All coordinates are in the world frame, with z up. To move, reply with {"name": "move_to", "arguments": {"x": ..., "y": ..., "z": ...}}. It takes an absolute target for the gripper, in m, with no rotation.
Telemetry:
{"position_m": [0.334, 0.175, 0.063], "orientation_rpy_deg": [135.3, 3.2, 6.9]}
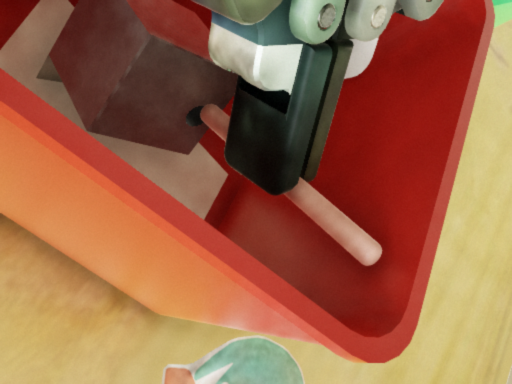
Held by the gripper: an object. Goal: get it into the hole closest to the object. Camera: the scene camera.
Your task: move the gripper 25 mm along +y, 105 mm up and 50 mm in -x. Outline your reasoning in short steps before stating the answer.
Now at [0.334, 0.175, 0.063]
Move by [-0.050, 0.025, 0.105]
x: 0.334 - 0.050 = 0.284
y: 0.175 + 0.025 = 0.200
z: 0.063 + 0.105 = 0.168
Answer: {"name": "move_to", "arguments": {"x": 0.284, "y": 0.200, "z": 0.168}}
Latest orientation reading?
[135.3, 3.2, 6.9]
